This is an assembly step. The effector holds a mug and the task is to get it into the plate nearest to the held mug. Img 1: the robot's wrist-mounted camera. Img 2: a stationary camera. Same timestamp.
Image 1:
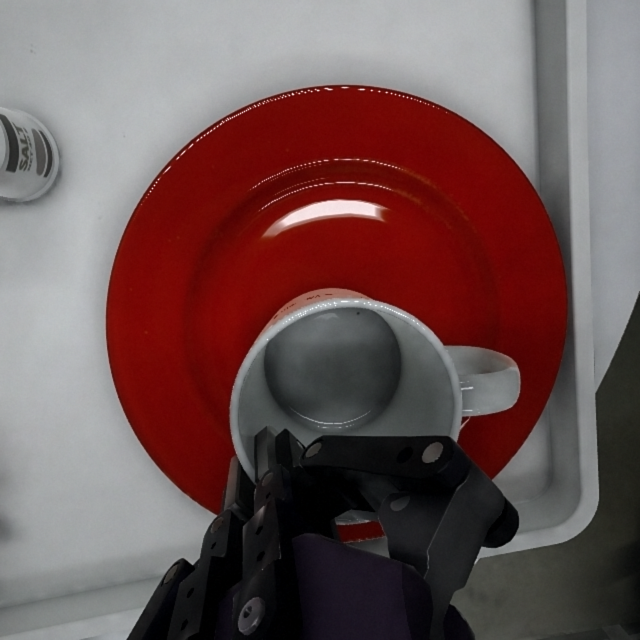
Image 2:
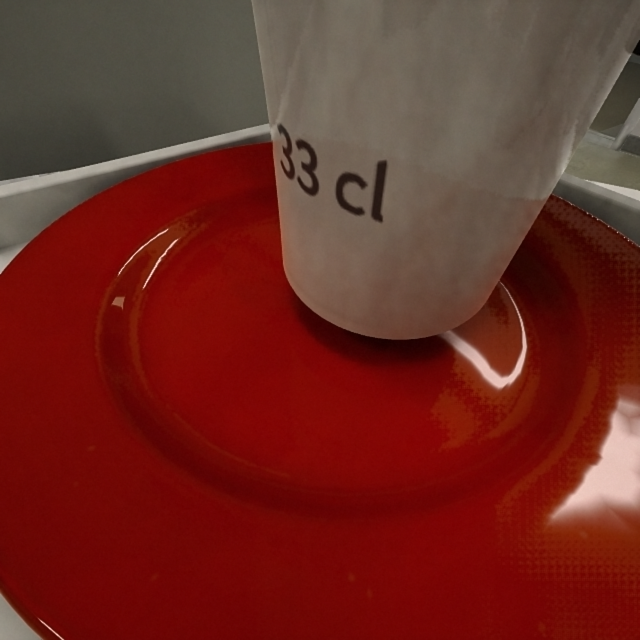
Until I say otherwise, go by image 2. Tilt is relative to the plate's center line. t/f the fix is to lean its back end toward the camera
false
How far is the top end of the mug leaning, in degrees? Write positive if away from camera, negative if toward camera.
-7°
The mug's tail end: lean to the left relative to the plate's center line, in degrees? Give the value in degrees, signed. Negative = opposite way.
1
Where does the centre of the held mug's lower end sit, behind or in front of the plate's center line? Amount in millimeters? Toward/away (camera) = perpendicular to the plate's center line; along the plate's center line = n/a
3.7 mm in front
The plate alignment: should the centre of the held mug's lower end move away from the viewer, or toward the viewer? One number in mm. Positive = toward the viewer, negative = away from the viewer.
-3.7
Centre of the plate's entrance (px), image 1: [363, 327]
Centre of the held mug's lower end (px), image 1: [332, 362]
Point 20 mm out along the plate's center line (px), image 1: [370, 336]
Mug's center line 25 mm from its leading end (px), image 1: [334, 372]
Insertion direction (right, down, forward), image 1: [-0.11, -0.20, 0.97]
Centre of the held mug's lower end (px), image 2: [387, 252]
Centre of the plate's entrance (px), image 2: [324, 254]
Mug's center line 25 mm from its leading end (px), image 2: [398, 196]
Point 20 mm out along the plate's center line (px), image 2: [326, 209]
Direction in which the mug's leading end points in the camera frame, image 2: [0.01, 0.60, 0.80]
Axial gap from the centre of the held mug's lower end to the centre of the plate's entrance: 6.7 mm
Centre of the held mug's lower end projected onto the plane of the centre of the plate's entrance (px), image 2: [384, 266]
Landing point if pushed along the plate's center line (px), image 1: [330, 359]
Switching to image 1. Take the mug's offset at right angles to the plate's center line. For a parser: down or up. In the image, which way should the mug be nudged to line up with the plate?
up
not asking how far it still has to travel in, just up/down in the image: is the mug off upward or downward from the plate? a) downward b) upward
a
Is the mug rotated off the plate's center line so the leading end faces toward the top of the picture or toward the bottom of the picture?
Down
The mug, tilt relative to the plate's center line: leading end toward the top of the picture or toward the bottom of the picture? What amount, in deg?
5° down
